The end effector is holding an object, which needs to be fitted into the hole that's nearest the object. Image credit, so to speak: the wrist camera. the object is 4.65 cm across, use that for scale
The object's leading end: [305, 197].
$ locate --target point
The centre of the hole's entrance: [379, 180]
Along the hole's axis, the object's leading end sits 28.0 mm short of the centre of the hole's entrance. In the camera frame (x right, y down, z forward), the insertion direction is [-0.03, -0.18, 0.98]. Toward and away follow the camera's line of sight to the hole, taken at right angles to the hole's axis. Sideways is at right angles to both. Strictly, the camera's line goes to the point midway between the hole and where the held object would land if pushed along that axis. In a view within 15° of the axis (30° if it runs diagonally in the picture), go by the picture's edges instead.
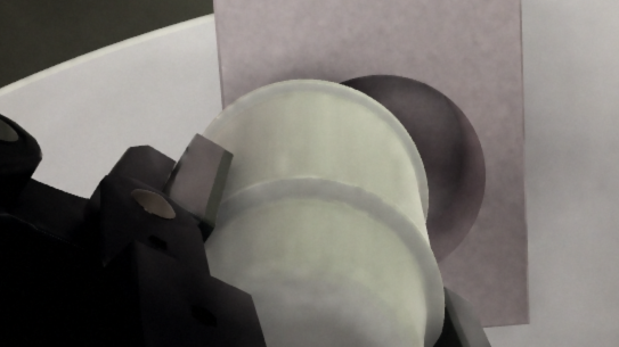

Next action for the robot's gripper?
Swing the object's back end 4° right, pivoting on its leading end. Shift the object 15.4 mm right and 11.1 mm to the far side. Then slide it straight in.

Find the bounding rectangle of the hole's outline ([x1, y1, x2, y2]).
[272, 75, 485, 281]

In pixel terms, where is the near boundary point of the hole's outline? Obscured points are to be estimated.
[339, 83]

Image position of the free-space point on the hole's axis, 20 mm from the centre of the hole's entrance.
[393, 206]

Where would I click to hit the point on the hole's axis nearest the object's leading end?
[400, 218]

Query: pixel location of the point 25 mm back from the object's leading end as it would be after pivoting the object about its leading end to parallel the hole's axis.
[315, 239]

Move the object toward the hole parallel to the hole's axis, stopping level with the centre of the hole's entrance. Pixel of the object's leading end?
[296, 162]
